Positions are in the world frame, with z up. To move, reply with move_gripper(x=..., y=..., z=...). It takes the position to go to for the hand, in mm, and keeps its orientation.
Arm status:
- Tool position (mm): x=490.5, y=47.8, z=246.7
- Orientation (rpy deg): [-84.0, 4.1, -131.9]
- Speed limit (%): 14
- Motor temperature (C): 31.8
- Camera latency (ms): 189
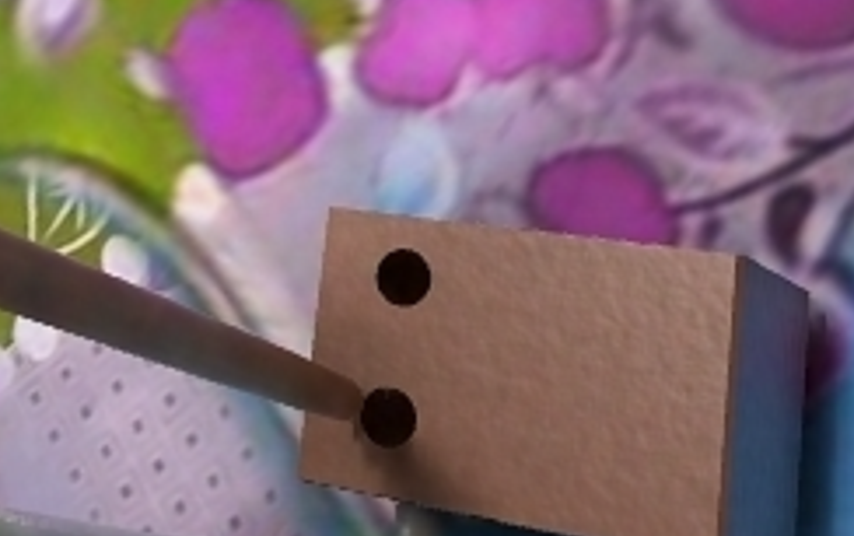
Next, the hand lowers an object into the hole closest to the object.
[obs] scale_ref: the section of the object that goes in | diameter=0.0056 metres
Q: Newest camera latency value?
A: 189 ms
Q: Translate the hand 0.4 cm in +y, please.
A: move_gripper(x=490.5, y=51.8, z=246.7)
